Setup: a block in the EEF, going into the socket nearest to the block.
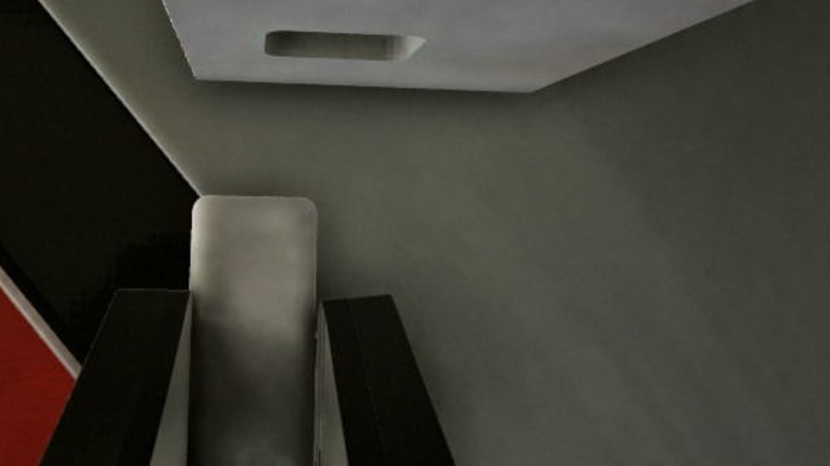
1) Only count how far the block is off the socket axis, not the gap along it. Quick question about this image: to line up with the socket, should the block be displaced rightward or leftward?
It should be displaced rightward.

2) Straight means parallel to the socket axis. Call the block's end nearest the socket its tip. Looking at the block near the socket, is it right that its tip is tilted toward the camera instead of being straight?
No

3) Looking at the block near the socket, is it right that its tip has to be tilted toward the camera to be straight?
Yes

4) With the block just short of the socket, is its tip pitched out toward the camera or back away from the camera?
Back away from the camera
